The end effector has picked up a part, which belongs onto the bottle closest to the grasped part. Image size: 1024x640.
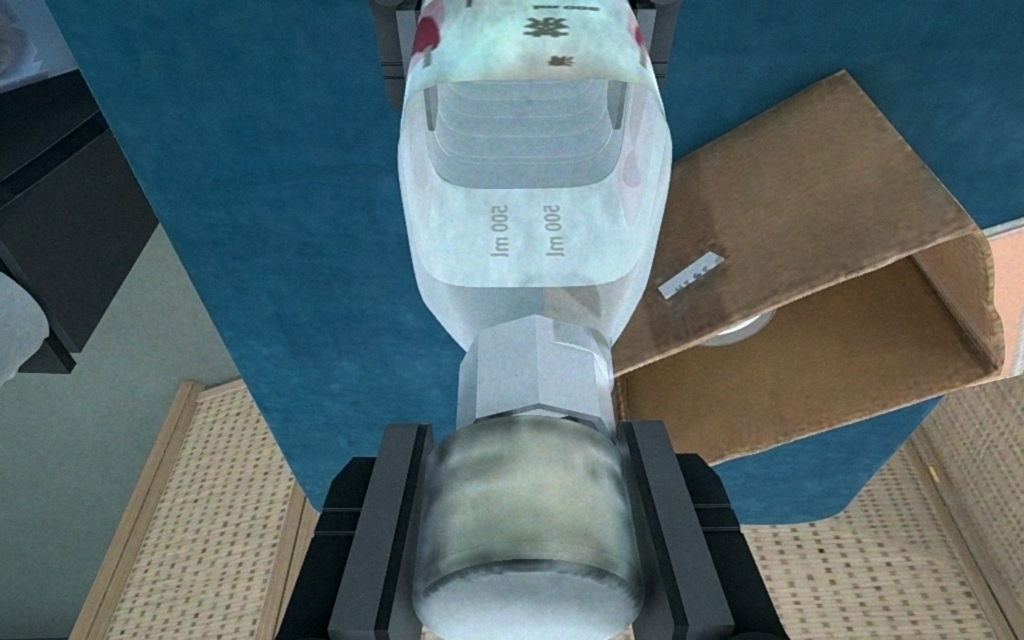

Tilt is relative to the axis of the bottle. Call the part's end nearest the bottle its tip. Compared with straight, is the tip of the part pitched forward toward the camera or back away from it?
The tip is pitched back away from the camera.
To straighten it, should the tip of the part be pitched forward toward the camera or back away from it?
The tip should be pitched forward toward the camera.
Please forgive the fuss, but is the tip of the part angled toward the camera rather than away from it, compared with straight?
No
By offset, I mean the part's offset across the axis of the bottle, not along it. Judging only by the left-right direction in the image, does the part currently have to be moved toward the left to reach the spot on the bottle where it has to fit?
No
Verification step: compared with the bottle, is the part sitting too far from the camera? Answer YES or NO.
YES
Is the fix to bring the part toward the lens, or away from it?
Toward the lens, 1.5 mm.
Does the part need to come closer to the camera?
Yes.
